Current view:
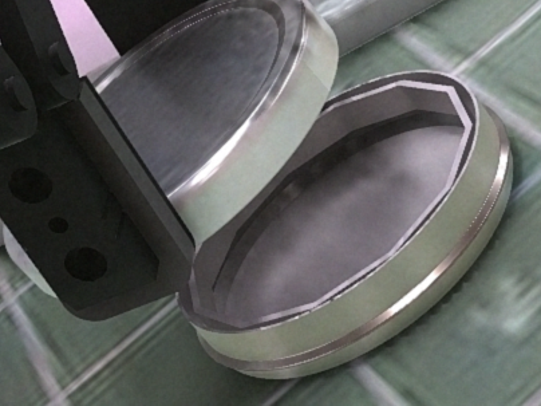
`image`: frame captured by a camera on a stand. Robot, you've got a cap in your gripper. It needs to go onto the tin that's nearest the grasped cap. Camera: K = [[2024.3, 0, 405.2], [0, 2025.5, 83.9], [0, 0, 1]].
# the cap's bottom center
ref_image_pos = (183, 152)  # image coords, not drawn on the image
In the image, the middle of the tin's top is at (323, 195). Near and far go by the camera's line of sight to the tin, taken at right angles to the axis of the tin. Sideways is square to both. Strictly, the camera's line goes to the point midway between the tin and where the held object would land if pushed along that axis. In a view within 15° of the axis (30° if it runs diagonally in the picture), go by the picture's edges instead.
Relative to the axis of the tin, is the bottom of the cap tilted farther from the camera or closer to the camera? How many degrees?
1° closer

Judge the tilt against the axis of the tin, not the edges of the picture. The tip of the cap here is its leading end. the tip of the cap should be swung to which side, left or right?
left

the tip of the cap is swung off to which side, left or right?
right

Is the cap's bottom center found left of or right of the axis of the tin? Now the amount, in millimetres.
14 mm left

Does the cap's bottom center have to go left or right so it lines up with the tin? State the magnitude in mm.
14 mm right

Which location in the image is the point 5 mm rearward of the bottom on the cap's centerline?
(165, 132)

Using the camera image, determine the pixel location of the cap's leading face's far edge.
(142, 96)

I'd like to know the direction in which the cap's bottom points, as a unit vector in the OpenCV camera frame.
[0.57, 0.69, 0.43]

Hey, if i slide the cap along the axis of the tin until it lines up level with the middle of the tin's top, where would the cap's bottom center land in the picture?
(252, 236)

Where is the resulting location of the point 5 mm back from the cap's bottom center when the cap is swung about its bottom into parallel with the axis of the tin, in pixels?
(166, 132)

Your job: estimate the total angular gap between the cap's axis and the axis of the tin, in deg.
3
